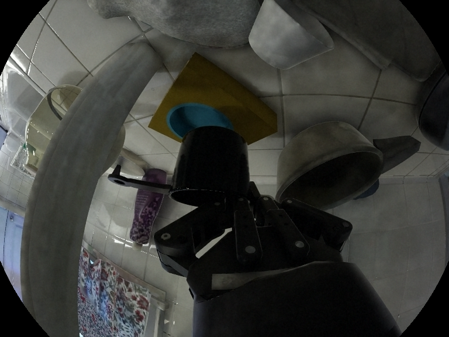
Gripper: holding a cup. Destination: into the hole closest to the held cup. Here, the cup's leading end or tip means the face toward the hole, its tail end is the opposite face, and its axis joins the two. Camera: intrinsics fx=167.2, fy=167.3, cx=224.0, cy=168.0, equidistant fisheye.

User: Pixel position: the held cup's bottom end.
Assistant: (214, 144)
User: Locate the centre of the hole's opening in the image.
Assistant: (199, 127)
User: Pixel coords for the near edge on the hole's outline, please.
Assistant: (203, 107)
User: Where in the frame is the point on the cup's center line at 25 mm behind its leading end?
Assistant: (212, 165)
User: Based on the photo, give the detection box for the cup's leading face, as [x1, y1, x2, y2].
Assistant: [183, 124, 246, 159]
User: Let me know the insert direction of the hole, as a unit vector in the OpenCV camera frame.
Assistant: [0.15, -0.90, 0.41]
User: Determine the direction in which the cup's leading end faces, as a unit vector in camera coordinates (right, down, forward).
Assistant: [0.06, -0.91, 0.41]
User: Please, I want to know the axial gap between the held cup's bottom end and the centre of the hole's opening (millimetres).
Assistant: 25.4
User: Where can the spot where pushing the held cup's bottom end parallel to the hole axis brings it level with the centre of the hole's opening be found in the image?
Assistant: (218, 126)
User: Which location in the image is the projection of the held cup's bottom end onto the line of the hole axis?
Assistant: (194, 145)
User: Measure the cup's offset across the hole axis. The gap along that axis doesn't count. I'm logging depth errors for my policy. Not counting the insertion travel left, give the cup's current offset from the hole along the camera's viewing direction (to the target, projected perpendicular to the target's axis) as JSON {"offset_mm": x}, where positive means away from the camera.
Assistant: {"offset_mm": -12.5}
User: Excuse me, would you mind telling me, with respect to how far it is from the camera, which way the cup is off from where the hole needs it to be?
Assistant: Too near the camera
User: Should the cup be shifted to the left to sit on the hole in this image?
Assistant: Yes
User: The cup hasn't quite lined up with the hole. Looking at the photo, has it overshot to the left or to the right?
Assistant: It has overshot to the right.
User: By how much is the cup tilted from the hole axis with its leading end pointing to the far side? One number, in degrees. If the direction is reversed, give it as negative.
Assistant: 1
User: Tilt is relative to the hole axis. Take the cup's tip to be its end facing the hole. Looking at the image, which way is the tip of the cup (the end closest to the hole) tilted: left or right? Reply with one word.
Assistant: left
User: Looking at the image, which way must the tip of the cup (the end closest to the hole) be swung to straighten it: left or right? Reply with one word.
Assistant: right
